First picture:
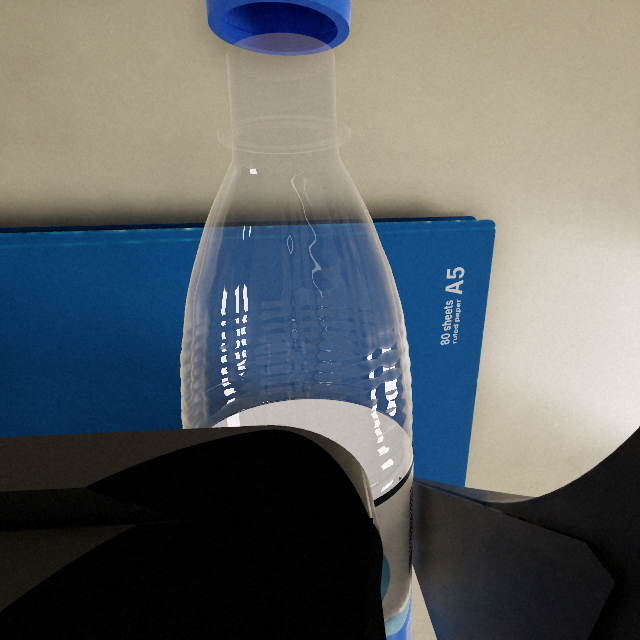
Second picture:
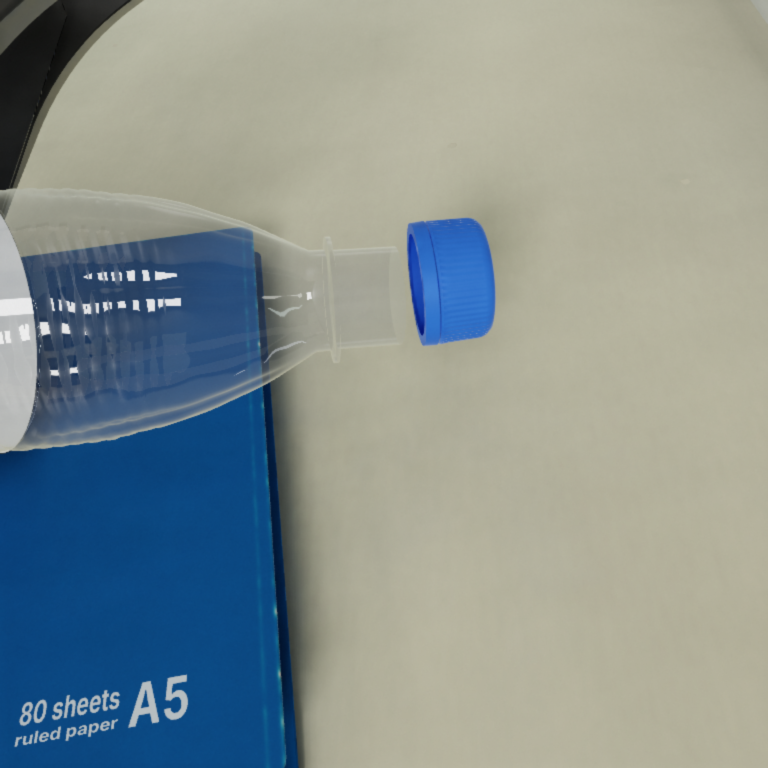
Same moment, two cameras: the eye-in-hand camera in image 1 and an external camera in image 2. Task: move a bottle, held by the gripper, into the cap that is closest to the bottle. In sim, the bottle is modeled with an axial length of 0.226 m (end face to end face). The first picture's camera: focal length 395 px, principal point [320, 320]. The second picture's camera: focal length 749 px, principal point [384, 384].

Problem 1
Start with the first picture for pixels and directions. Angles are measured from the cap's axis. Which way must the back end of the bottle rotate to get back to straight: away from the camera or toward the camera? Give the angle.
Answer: Away from the camera, 4.6°
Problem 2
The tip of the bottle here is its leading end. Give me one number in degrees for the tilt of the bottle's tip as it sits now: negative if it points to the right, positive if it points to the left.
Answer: +3.1°
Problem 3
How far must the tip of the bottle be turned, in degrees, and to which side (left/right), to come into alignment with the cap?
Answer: 3.1 degrees, right
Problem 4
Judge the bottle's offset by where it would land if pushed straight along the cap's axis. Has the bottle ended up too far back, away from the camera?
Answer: Yes
